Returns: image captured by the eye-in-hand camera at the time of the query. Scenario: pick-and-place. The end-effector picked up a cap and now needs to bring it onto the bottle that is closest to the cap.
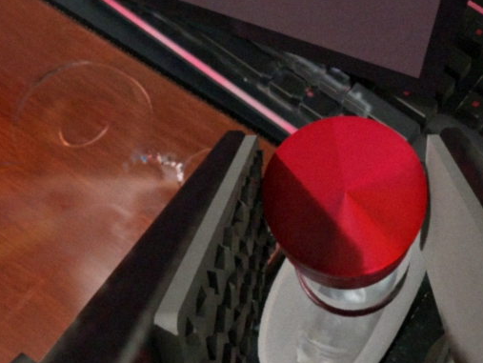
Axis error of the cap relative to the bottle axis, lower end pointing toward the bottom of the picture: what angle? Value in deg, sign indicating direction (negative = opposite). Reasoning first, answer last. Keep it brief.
Lower end at (345, 217)
10 mm back along its center line: (345, 203)
If it were straight, that would be at (345, 203)
The difference has a component of 0.2 px toward the bottom of the picture
At about 5.01 px/mm, that's 0.2 / 5.01 = 0.0 mm
Its tail end leans asin(0.0 / 10) = 0° that way
Answer: 0

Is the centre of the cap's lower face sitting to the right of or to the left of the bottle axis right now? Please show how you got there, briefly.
Lower end at (345, 217), bottle at (353, 243)
Gap along the axis ≈ 2.5 mm
Pushed straight on, it lands at (345, 220)
Its miss has a component of 7.7 px to the left
Scale that way ≈ 4.65 px/mm
Offset = 7.7 / 4.65 = 1.7 mm
Answer: left

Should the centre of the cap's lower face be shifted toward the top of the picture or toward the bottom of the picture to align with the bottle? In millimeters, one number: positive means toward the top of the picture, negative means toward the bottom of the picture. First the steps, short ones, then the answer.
Lower end at (345, 217), bottle at (353, 243)
Gap along the axis ≈ 2.5 mm
Pushed straight on, it lands at (345, 220)
Its miss has a component of 23.4 px toward the top of the picture
Scale that way ≈ 4.53 px/mm
Offset = 23.4 / 4.53 = 5.2 mm
Answer: -5.2
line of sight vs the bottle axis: 12°
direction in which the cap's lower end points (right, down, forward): [-0.03, 0.27, 0.96]
